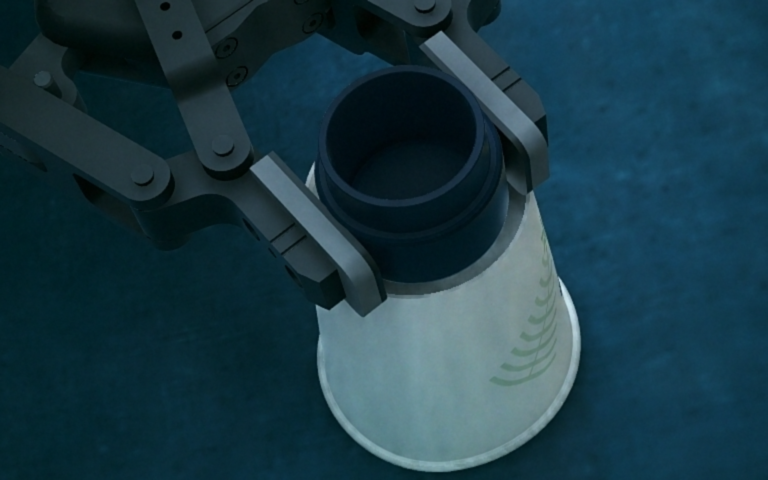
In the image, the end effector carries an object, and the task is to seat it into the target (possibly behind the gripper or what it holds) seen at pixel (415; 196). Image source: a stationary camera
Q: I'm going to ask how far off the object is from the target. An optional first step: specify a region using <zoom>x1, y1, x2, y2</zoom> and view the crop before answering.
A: <zoom>240, 10, 670, 440</zoom>
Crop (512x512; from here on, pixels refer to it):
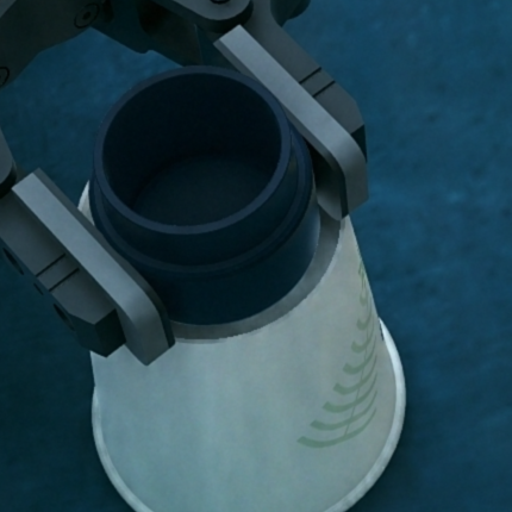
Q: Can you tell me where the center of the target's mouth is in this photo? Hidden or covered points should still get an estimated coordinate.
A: (208,222)
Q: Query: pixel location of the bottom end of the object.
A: (212,234)
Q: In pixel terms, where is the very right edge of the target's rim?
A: (338,194)
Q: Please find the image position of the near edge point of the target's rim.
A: (233,337)
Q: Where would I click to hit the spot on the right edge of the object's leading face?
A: (317,211)
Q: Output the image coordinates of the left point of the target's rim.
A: (79,250)
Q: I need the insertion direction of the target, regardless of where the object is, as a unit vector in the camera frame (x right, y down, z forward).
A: [0.12, 0.48, 0.87]
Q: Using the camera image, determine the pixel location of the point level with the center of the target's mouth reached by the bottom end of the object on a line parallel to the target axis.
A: (215,247)
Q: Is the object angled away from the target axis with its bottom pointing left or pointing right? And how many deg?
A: 1° right
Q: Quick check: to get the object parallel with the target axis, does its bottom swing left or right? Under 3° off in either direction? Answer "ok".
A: ok
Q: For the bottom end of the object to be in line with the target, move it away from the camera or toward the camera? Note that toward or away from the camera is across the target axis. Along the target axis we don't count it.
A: away
